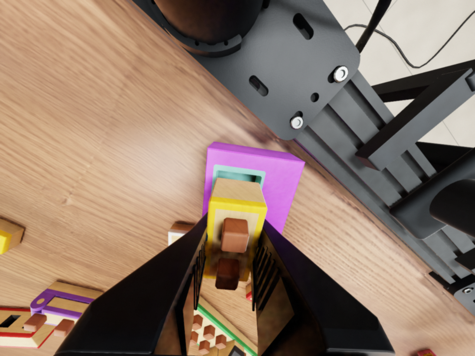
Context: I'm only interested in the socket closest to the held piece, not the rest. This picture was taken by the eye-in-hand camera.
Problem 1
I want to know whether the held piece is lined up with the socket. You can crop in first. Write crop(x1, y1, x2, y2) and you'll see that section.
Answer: crop(160, 120, 320, 280)
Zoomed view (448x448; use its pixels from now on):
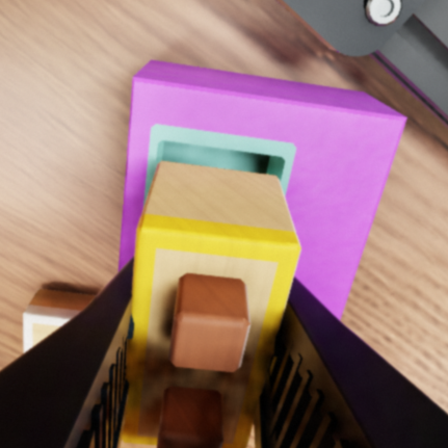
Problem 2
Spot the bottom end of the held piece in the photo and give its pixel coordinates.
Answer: (203, 265)
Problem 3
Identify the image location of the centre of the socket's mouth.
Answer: (205, 251)
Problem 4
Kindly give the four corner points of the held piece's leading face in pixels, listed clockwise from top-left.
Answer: (158, 158), (279, 174), (239, 350), (141, 340)
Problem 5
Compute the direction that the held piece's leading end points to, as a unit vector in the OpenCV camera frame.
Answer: [0.00, -0.40, 0.91]
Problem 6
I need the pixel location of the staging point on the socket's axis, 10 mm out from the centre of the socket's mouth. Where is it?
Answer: (205, 271)
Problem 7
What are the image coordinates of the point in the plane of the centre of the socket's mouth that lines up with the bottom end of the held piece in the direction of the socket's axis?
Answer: (204, 249)
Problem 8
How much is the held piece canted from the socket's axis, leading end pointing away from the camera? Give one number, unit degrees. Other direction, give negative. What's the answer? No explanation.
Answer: -2
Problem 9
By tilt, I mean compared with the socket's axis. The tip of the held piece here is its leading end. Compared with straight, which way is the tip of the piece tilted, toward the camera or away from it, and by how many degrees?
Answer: Toward the camera, 2°
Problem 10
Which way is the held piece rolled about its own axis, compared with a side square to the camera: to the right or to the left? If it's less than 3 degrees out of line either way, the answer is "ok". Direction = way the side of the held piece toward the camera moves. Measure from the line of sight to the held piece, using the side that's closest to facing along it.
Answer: right
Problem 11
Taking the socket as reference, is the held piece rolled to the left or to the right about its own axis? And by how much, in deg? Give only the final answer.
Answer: 0 degrees
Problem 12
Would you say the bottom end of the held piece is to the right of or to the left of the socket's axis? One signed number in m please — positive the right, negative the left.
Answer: -0.0005
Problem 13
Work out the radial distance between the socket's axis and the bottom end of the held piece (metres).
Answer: 0.0009 m
